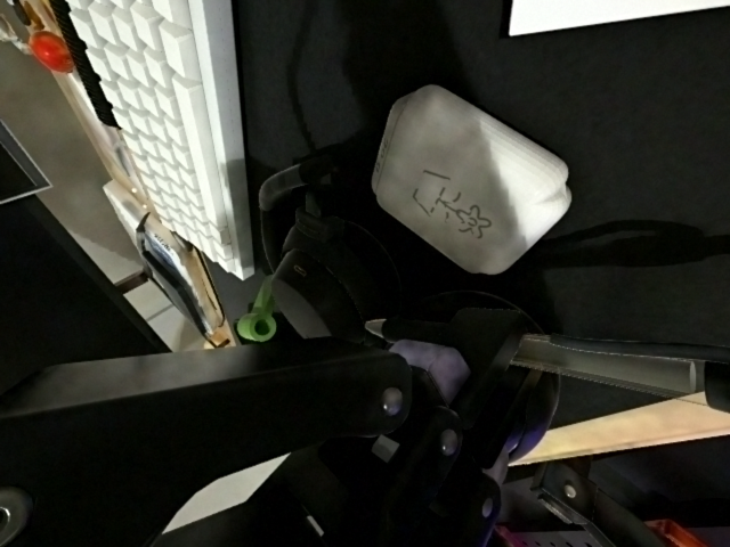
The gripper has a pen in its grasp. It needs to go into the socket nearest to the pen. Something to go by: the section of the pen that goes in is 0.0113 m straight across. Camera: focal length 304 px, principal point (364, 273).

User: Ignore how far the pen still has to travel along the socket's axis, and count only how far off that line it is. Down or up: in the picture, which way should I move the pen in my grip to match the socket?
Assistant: down
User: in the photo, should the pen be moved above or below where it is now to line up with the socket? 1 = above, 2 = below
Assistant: 2
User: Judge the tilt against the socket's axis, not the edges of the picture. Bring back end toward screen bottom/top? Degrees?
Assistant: Toward screen top, 3.8°
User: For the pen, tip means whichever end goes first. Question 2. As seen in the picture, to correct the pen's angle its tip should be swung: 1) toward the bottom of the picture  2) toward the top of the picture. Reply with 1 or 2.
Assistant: 1
